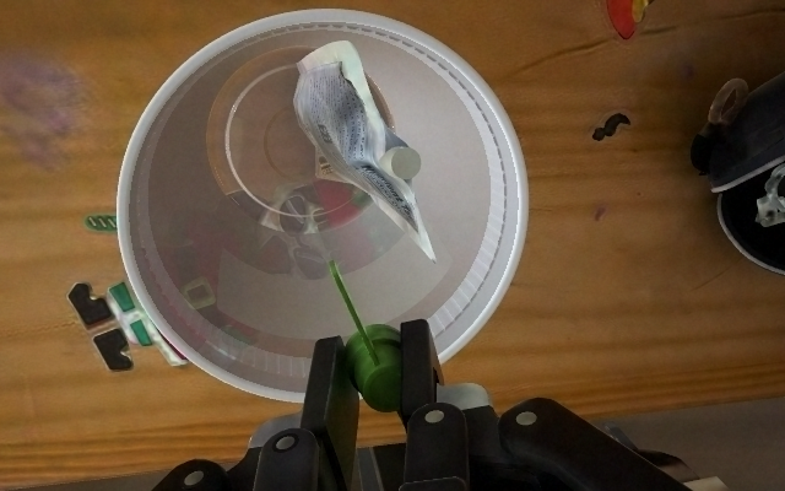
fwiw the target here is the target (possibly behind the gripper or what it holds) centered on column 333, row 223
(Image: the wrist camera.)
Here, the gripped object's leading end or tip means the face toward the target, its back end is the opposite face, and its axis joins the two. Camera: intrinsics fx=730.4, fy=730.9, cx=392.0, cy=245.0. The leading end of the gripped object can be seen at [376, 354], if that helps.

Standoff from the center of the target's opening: 25 mm
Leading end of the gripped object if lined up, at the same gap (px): [342, 249]
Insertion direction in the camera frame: [-0.17, -0.29, 0.94]
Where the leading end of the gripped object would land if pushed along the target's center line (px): [363, 318]
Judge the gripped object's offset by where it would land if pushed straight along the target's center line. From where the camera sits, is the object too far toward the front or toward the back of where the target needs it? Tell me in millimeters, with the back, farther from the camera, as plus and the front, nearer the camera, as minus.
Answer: +31 mm
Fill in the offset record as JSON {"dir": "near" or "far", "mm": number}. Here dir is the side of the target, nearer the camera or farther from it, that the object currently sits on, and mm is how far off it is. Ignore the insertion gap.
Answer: {"dir": "far", "mm": 31}
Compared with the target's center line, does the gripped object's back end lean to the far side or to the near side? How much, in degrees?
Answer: Near side, 1.3 degrees
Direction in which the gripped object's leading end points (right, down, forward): [-0.16, -0.27, 0.95]
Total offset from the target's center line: 31 mm
